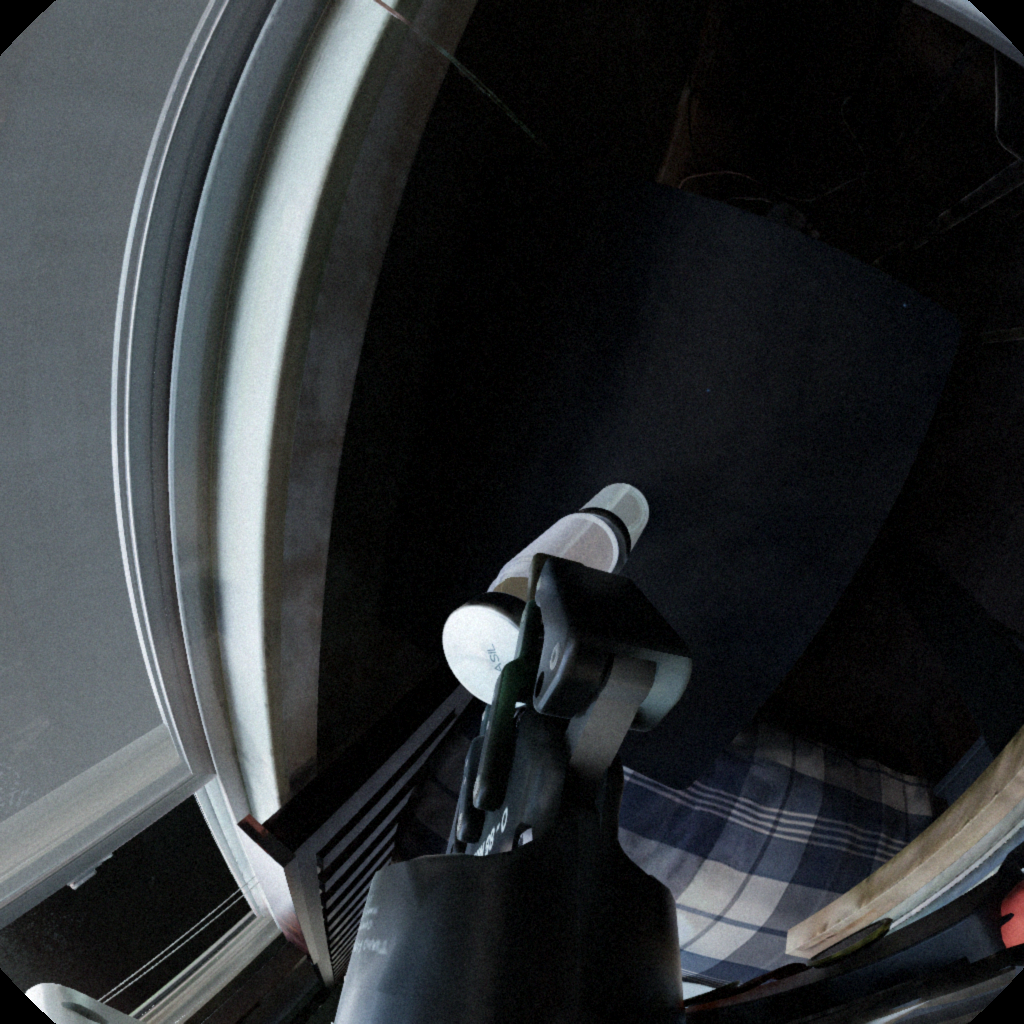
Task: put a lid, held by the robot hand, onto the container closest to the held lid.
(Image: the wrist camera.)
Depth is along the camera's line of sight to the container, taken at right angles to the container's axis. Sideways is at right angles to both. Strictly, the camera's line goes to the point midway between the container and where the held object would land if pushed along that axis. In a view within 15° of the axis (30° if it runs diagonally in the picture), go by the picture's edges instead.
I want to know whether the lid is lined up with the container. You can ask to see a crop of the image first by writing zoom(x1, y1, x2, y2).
zoom(430, 520, 650, 740)
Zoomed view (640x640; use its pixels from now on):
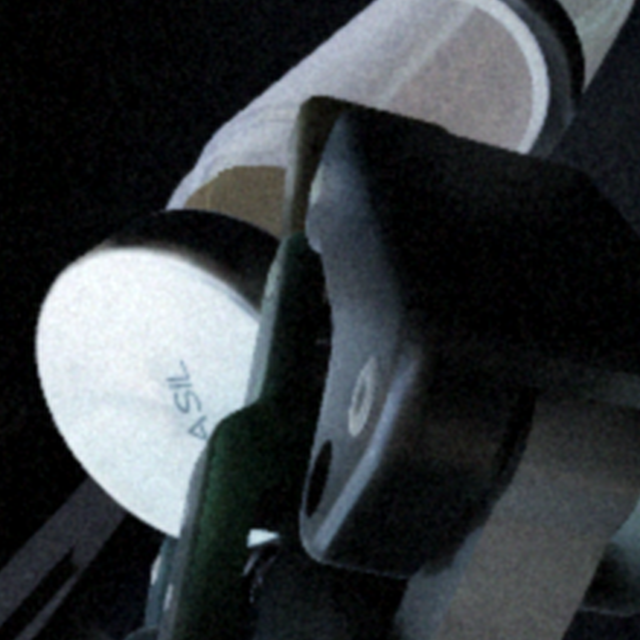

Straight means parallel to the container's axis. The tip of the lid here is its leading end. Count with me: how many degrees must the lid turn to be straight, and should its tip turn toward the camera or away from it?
4 degrees, away from the camera.

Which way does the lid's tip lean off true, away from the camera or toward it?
Toward

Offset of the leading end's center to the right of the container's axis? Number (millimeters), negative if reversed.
3

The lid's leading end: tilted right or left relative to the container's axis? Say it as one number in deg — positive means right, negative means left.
5

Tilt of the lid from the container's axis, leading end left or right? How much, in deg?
5° right
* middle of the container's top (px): [276, 271]
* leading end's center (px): [228, 359]
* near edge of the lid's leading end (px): [314, 261]
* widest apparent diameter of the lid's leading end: 332 px
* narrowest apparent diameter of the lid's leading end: 238 px
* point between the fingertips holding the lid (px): [323, 243]
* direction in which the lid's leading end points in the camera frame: [0.52, -0.26, 0.82]
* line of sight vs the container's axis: 36°
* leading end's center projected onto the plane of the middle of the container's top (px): [298, 278]
